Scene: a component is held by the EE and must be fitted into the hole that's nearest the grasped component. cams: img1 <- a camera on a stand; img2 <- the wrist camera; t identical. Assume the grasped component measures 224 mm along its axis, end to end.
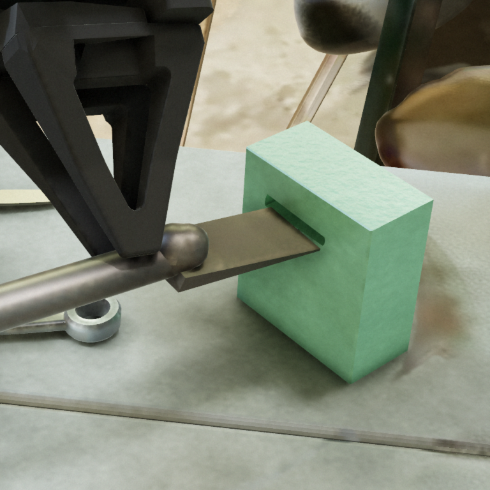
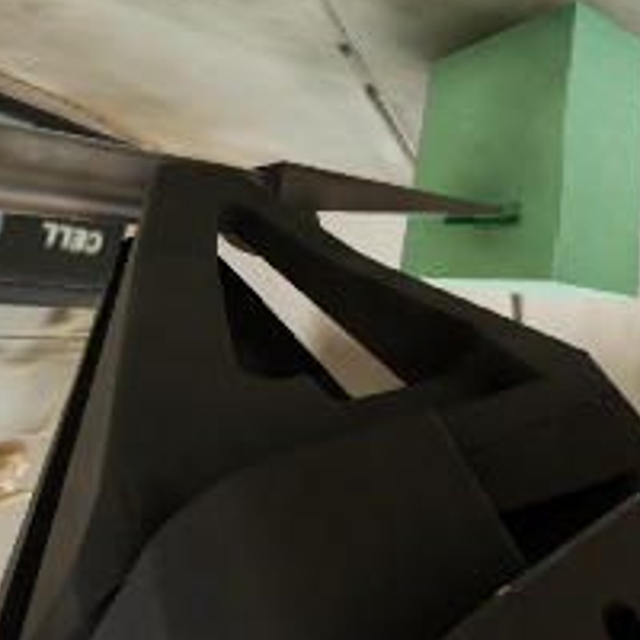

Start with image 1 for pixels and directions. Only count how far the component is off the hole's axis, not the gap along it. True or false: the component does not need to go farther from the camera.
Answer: False
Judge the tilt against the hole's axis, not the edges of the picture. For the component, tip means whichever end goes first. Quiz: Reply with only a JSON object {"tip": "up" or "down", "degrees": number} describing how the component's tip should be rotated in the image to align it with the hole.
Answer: {"tip": "up", "degrees": 8}
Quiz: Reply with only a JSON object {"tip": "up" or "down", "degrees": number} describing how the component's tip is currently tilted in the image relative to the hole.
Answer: {"tip": "down", "degrees": 8}
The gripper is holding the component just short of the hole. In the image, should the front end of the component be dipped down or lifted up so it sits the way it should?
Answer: up
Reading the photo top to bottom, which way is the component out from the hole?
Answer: Toward the bottom
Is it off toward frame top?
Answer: No
